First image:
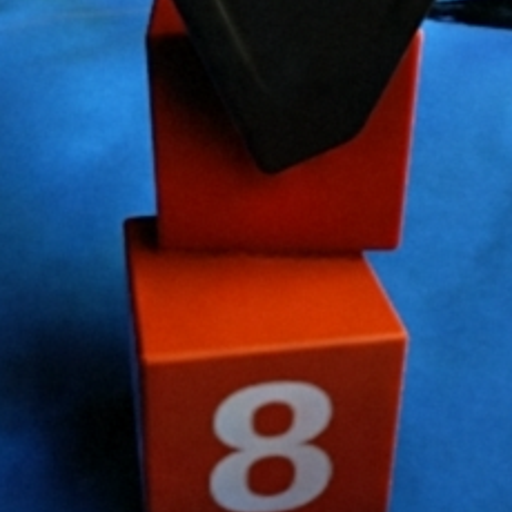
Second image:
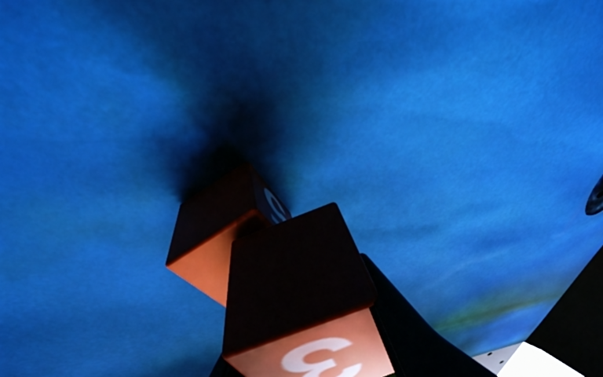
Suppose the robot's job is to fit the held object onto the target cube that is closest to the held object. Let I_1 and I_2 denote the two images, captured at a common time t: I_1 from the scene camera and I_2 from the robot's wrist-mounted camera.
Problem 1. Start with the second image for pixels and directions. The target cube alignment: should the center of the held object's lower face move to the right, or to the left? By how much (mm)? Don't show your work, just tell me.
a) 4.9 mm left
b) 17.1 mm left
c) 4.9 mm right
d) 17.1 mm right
b
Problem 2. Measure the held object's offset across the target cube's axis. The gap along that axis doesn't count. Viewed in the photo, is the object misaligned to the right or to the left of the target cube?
Right
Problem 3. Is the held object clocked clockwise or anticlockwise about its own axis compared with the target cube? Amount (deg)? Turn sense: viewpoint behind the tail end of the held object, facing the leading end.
Clockwise, 10°
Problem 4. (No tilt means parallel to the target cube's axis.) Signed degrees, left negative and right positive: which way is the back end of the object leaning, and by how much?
-5°
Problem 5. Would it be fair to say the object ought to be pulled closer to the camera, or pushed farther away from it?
pushed
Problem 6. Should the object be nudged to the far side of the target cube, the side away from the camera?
Yes
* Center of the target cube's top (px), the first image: (250, 267)
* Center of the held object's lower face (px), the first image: (273, 187)
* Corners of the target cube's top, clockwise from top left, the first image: (121, 214), (336, 197), (412, 334), (136, 360)
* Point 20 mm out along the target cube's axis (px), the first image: (253, 119)
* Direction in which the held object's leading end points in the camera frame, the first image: [0.04, 0.86, 0.50]
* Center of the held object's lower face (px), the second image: (301, 255)
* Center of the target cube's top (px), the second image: (242, 267)
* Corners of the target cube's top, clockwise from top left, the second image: (161, 267), (255, 207), (310, 268), (233, 314)
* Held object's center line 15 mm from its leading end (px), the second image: (310, 300)
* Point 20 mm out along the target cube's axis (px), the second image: (247, 333)
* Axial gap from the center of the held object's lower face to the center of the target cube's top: 1.8 mm
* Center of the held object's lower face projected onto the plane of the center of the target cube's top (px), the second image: (299, 251)
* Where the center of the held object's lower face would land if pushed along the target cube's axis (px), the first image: (273, 198)
